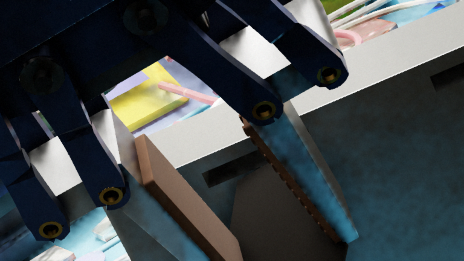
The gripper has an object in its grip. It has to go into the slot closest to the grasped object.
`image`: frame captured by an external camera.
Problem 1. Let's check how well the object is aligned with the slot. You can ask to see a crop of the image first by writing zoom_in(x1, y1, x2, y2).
zoom_in(110, 31, 340, 261)
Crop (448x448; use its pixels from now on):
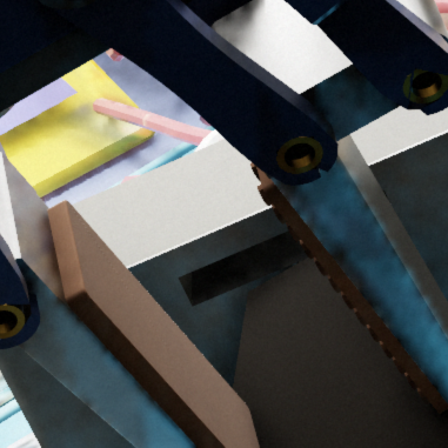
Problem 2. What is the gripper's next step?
Swing the object's tail end 8° to the left and 21° nearer to the camera, pivoting on its leading end. Turn it 9° clockwise, as seen from its tail end. Shift the object 1.8 mm nearer to the camera. Then guide it straight in.
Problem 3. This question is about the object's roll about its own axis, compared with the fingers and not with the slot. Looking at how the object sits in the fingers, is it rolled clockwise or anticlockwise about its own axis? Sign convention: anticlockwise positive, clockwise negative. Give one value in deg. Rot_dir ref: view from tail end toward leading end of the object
1
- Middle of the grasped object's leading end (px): (294, 269)
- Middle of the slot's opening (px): (287, 248)
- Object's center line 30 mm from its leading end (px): (337, 404)
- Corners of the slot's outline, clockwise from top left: (178, 277), (384, 190), (397, 219), (192, 306)
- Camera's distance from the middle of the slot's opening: 41.1 cm
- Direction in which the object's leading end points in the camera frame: [-0.20, -0.64, 0.74]
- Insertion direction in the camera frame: [-0.03, -0.36, 0.93]
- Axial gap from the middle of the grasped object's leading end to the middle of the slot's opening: 4.5 mm
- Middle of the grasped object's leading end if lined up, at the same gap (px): (288, 259)
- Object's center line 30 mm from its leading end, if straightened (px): (303, 349)
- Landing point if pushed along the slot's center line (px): (292, 258)
